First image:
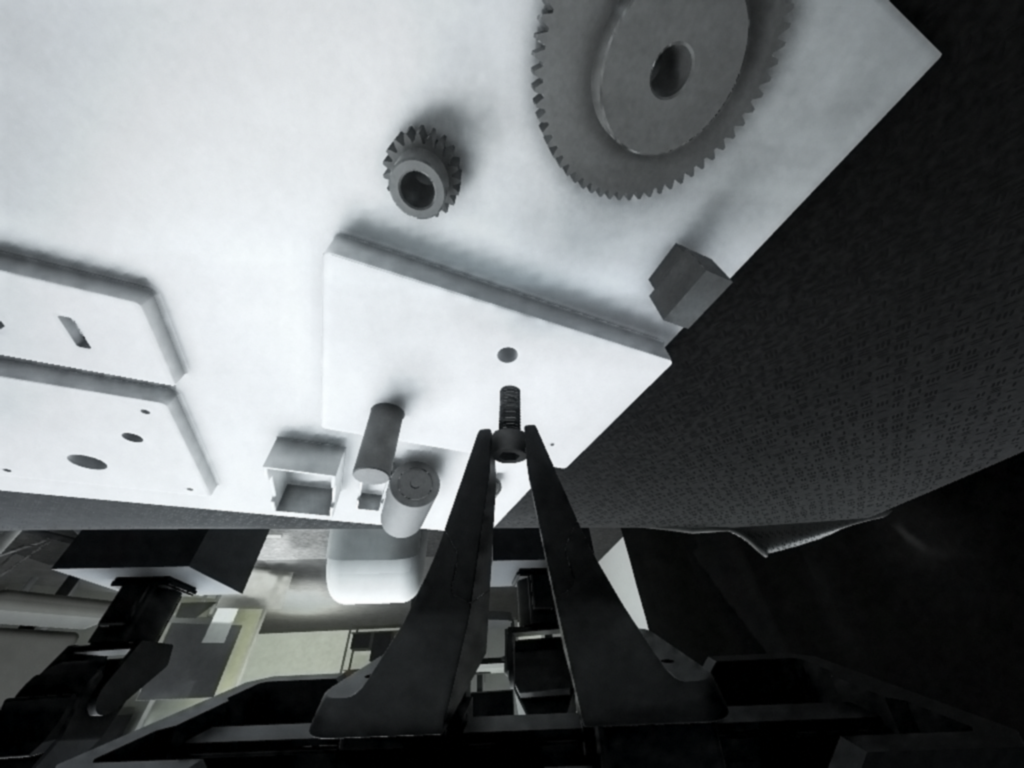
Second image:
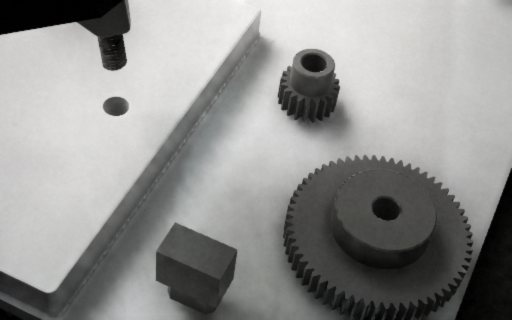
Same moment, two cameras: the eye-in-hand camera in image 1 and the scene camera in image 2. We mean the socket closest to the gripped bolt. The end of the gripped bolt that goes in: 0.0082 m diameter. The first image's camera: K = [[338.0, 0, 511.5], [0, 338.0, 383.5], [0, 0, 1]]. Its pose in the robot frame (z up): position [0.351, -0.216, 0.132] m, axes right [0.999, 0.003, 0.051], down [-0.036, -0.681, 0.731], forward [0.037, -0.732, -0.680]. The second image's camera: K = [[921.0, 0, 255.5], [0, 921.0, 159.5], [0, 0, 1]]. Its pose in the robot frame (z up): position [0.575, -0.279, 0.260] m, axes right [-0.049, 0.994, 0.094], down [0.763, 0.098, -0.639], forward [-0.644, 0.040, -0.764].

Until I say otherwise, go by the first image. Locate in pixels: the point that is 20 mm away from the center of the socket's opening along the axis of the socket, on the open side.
(509, 388)
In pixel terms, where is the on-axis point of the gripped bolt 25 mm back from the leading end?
(509, 448)
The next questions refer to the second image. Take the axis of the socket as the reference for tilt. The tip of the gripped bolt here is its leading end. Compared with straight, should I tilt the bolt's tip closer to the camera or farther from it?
Farther from the camera.
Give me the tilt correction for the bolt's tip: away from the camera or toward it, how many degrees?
Away from the camera, 4°
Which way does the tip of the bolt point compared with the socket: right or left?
Right
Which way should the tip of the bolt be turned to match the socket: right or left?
Left
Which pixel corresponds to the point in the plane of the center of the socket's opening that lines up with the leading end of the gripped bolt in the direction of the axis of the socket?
(116, 106)
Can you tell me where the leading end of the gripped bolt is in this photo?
(114, 63)
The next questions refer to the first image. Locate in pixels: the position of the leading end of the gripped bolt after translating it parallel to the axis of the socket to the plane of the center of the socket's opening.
(507, 355)
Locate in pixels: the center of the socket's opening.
(507, 355)
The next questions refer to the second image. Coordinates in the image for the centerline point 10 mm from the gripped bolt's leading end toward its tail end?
(110, 39)
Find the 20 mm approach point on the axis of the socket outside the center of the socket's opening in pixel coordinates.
(114, 65)
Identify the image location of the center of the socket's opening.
(116, 106)
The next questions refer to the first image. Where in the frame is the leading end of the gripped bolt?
(510, 390)
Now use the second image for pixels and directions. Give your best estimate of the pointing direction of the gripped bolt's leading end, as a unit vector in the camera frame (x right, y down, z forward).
[0.02, 0.69, 0.72]
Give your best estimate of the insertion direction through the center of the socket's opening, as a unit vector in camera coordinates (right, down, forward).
[-0.09, 0.64, 0.76]
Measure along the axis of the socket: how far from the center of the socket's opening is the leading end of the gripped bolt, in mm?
21 mm
